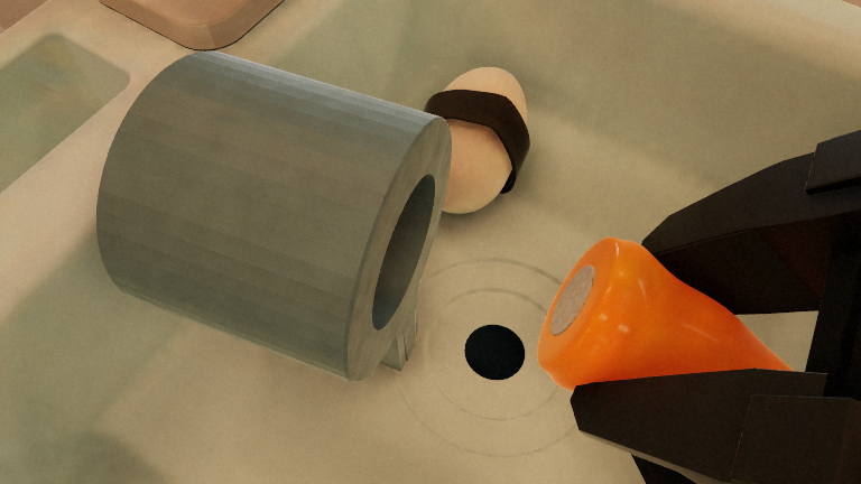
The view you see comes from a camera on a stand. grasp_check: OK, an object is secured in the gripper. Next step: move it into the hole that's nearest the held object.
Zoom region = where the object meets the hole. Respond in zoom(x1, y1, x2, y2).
zoom(340, 4, 820, 484)
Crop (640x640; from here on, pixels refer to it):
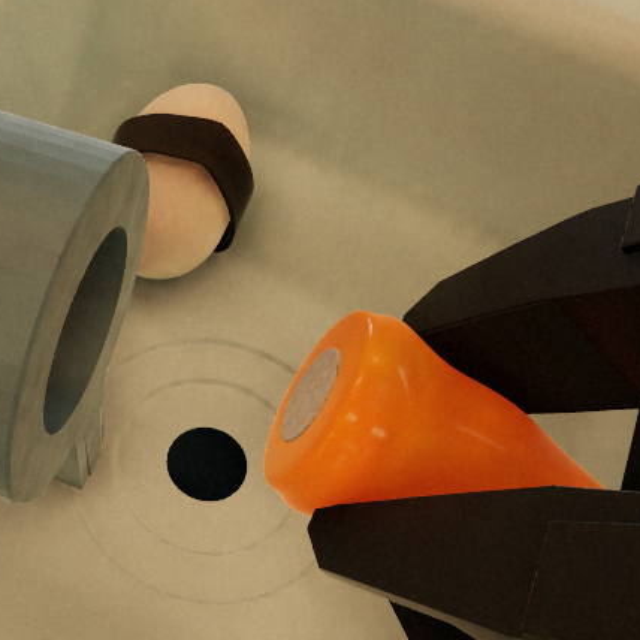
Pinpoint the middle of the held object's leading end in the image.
(308, 393)
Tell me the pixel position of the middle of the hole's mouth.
(88, 330)
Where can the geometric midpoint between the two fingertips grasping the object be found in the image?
(399, 457)
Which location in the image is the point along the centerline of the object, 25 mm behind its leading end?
(451, 470)
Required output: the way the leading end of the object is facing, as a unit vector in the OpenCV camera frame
[-0.88, -0.48, -0.04]
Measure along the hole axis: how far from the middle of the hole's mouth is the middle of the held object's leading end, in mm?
35.4 mm
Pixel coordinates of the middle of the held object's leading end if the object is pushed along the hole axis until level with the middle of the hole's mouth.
(90, 319)
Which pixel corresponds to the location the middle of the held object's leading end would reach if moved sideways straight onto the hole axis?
(304, 403)
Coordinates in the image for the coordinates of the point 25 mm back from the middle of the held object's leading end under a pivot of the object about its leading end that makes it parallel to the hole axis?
(476, 449)
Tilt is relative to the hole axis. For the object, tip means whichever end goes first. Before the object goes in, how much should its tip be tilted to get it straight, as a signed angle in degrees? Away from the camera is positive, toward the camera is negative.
+13°
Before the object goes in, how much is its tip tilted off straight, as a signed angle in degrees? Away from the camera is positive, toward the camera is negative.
-13°
